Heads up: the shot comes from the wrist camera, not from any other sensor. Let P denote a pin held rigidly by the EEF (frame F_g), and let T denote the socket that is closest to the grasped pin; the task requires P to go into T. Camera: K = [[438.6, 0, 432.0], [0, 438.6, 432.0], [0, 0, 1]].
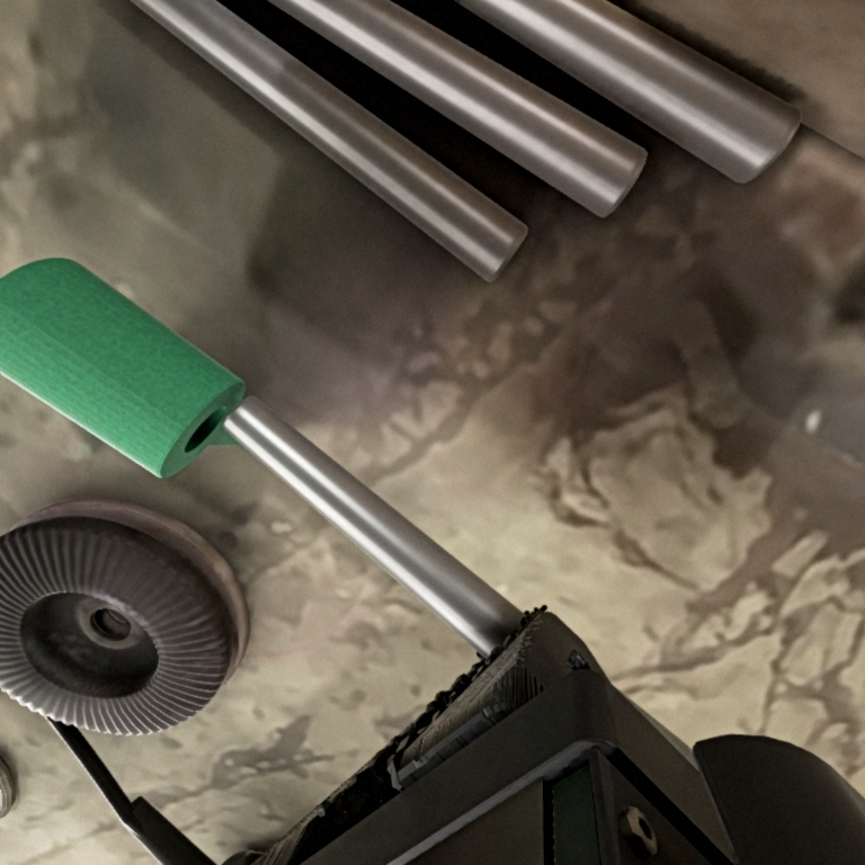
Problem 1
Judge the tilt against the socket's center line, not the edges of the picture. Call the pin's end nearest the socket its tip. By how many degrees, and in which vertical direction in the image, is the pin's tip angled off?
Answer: 4.9° up
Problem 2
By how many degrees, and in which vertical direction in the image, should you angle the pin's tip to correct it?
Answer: 4.9° down
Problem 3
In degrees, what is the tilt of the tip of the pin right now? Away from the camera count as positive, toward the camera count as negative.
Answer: +2.0°
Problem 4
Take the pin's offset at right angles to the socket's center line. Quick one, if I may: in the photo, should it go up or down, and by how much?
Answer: Down, 7.8 mm
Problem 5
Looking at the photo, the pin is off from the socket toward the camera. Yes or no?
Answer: Yes
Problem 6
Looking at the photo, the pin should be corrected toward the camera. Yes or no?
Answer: No
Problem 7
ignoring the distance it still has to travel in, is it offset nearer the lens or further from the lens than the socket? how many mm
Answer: nearer the lens, 3.5 mm
